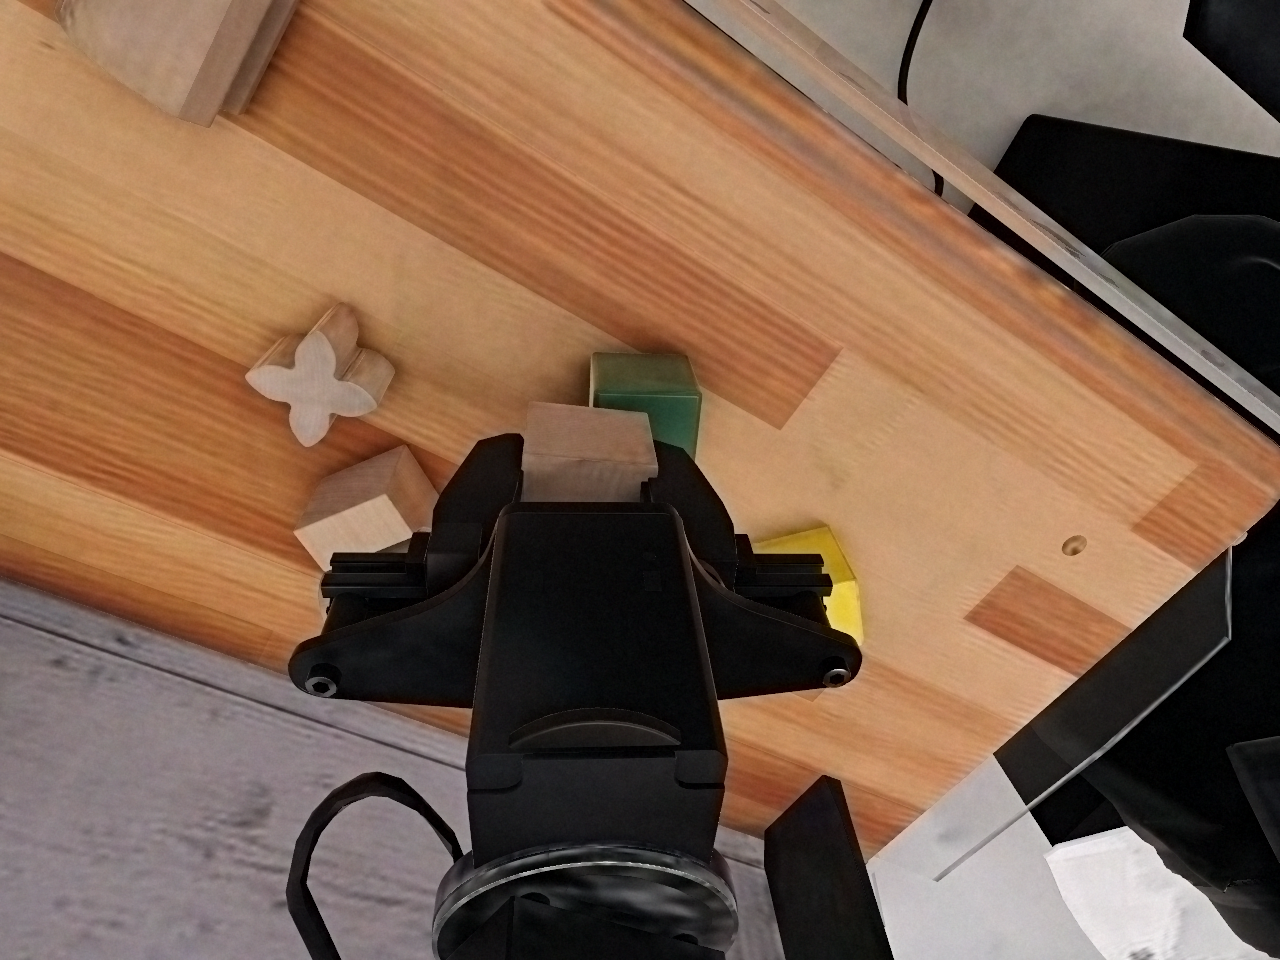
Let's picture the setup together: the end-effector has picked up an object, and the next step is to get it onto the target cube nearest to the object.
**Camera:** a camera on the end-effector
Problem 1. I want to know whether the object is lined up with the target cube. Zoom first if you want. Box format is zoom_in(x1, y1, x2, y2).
zoom_in(440, 310, 790, 660)
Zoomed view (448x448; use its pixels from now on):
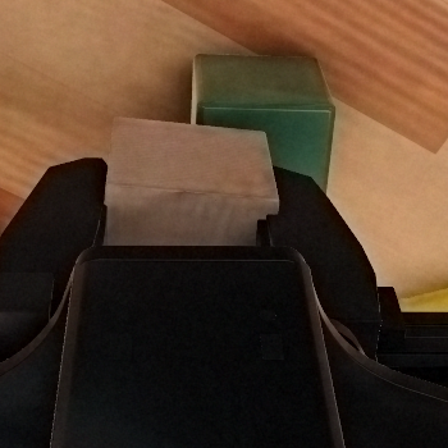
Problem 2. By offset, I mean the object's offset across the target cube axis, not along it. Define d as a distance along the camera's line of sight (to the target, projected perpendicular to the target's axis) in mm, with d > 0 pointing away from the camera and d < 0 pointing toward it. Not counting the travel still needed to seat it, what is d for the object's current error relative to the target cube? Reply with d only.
-1.4
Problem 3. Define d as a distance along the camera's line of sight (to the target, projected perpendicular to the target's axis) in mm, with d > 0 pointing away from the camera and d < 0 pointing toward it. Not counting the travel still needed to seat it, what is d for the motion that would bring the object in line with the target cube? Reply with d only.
1.4
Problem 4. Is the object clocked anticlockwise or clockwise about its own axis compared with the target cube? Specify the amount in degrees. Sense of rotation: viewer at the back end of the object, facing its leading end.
4 deg clockwise
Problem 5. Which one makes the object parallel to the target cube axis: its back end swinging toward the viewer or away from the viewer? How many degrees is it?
1 deg away
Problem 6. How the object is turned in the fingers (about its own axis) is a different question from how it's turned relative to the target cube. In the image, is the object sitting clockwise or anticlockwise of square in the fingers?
clockwise
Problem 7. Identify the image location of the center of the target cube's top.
[262, 168]
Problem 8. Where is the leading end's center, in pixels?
[182, 187]
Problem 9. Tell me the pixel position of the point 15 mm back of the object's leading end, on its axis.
[183, 224]
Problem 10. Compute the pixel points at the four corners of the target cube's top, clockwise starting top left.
[196, 102], [337, 106], [323, 229], [191, 226]
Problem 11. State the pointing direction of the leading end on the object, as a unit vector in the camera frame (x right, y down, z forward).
[-0.08, -0.48, 0.87]
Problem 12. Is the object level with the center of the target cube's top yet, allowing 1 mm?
no
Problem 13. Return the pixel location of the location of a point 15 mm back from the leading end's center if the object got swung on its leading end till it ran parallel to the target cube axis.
[183, 225]
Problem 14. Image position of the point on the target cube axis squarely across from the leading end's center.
[265, 185]
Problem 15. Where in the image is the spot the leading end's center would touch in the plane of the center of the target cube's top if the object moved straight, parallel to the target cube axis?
[182, 170]
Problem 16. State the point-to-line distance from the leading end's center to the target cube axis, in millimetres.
16.9
